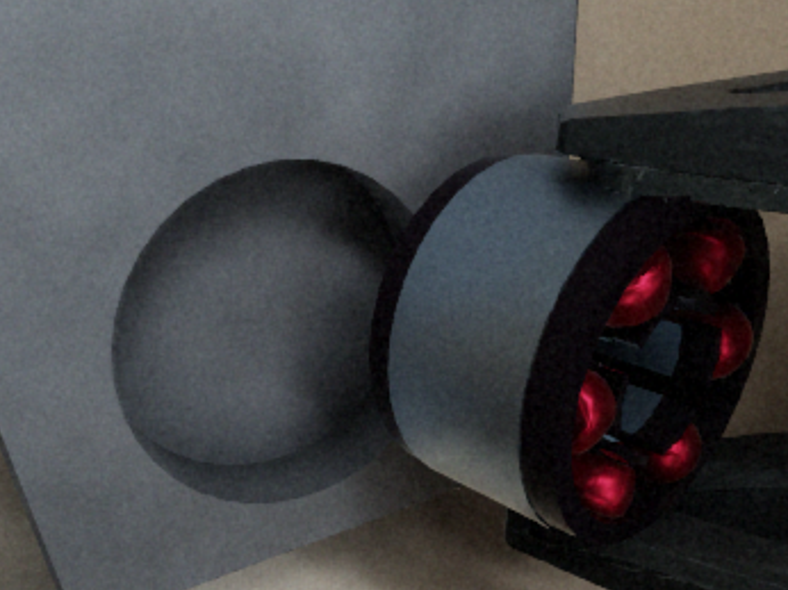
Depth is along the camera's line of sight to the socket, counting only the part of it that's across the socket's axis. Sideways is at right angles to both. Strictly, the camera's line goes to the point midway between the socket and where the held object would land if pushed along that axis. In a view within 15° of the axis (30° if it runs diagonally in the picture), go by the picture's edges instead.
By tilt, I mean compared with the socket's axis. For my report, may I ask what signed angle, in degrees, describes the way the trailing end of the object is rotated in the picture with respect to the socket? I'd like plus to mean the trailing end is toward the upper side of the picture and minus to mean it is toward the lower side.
+11°
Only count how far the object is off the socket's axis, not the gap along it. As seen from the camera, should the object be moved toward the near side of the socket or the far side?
near
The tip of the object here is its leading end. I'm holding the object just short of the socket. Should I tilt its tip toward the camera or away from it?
Away from the camera.
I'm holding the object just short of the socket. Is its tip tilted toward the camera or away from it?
Toward the camera.
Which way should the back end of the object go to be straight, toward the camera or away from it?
Toward the camera, by 10°.
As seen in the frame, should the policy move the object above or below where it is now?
Below
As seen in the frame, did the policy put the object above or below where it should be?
Above
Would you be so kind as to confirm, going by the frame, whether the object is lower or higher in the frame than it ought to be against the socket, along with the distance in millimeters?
Higher, 15.2 mm
